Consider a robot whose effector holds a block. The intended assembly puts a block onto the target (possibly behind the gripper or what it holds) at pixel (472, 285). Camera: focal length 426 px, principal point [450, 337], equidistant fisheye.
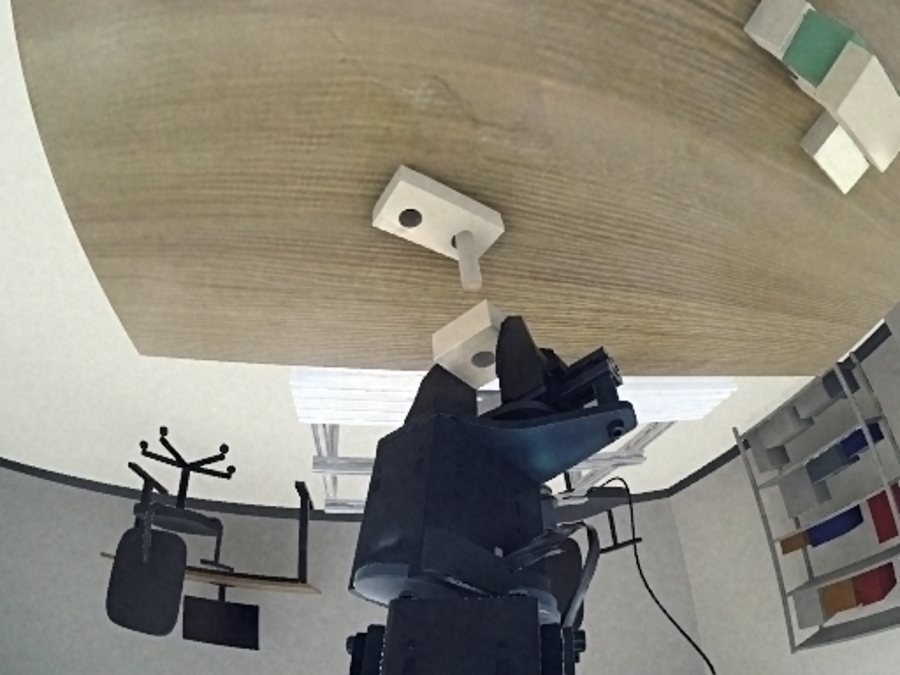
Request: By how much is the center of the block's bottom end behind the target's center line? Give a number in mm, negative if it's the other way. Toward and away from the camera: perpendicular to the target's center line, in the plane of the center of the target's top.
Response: 9.4
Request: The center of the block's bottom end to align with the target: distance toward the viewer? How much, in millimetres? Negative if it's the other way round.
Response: 9.4
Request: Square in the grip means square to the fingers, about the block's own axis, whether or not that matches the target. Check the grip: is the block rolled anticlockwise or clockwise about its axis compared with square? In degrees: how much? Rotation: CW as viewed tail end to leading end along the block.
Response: clockwise, 2°
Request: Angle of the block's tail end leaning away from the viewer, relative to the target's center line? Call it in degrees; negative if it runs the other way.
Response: -7
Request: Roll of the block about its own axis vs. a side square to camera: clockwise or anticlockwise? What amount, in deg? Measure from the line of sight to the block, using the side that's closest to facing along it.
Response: anticlockwise, 31°
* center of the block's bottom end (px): [479, 333]
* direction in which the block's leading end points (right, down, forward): [-0.08, -0.72, 0.69]
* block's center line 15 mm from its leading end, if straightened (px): [483, 362]
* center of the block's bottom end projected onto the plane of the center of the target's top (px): [473, 299]
